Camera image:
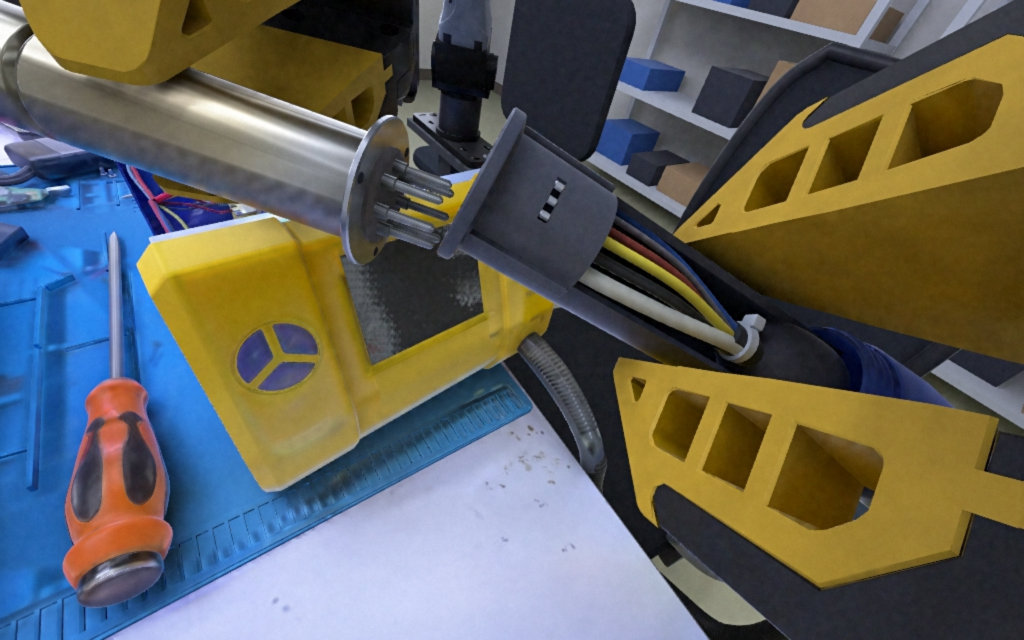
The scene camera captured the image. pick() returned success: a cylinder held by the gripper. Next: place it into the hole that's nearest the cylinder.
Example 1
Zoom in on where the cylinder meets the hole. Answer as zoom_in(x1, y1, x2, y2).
zoom_in(140, 0, 530, 390)
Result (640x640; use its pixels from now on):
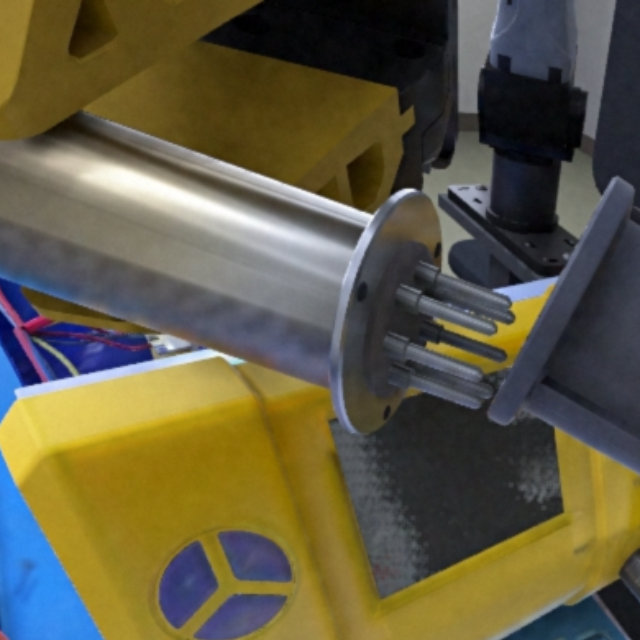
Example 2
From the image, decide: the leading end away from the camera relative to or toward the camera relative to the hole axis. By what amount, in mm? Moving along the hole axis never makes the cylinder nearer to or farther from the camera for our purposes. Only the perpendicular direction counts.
Hard to tell from this view: somewhere between 6.0 mm toward and 9.0 mm away. I'd look again from closer, or from another side.
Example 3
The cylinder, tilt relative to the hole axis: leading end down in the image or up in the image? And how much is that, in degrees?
Up, 11 degrees
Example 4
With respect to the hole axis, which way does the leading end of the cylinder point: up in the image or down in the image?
Up
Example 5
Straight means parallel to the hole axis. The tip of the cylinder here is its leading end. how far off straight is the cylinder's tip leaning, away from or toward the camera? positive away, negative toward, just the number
-8°
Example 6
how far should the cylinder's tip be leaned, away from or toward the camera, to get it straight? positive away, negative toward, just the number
+8°
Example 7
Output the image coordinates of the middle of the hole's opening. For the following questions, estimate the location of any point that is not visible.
(547, 300)
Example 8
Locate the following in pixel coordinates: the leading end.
(498, 355)
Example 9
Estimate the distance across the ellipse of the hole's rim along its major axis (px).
192 px
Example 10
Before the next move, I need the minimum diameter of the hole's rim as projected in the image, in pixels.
1 px
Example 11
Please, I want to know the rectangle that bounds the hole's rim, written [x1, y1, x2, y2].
[504, 213, 593, 382]
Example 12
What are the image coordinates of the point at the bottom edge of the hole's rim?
(503, 382)
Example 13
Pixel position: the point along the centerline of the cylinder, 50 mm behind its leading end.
(85, 211)
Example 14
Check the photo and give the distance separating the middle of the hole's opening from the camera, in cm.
8.0 cm
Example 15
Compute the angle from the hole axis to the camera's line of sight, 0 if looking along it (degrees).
90 degrees
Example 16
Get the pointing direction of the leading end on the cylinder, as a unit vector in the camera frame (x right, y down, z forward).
[0.95, 0.32, 0.06]
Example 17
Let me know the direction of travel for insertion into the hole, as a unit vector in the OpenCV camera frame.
[0.86, 0.45, 0.24]
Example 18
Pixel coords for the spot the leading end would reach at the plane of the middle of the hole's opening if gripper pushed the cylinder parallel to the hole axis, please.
(513, 364)
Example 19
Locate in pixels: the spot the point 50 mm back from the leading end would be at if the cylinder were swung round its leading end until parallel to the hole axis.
(58, 103)
